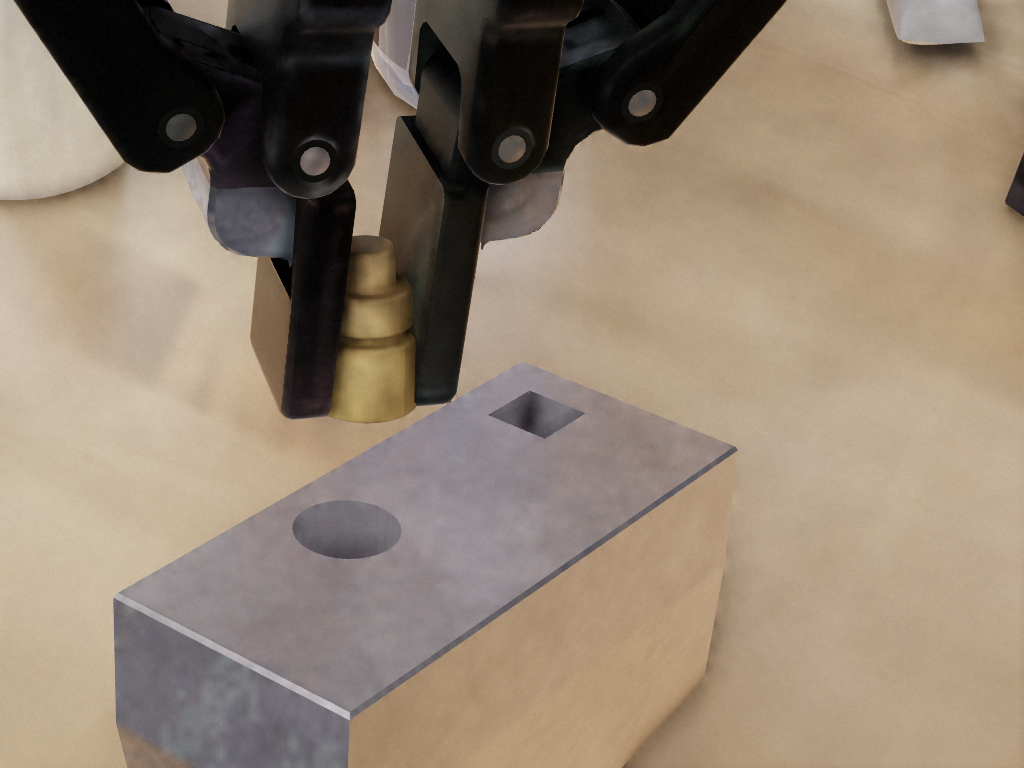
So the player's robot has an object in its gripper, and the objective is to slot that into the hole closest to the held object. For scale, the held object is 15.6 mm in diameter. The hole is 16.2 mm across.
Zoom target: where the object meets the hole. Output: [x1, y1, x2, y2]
[140, 180, 580, 620]
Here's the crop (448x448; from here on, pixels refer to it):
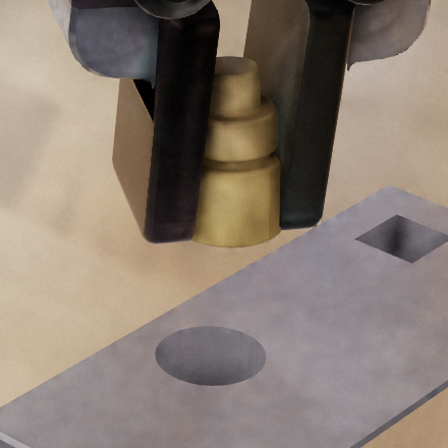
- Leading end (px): (229,226)
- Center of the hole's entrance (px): (210,355)
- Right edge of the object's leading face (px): (284,227)
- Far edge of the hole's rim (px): (211,326)
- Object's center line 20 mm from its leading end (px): (230,93)
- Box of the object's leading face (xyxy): [175, 204, 283, 249]
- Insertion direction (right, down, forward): [-0.06, 0.88, 0.47]
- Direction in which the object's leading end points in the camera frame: [-0.04, 0.92, 0.40]
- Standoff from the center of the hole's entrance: 20.4 mm
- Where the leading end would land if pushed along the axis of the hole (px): (224,350)
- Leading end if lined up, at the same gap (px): (214,231)
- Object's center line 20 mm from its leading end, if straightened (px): (233,98)

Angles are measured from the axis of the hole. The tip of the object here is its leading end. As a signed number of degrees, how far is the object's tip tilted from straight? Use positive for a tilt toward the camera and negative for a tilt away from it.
+4.8°

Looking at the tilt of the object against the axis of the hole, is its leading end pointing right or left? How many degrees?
Right, 1.2°

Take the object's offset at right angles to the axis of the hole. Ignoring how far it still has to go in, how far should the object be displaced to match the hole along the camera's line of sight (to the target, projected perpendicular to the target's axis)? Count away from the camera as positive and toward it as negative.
-1.5 mm
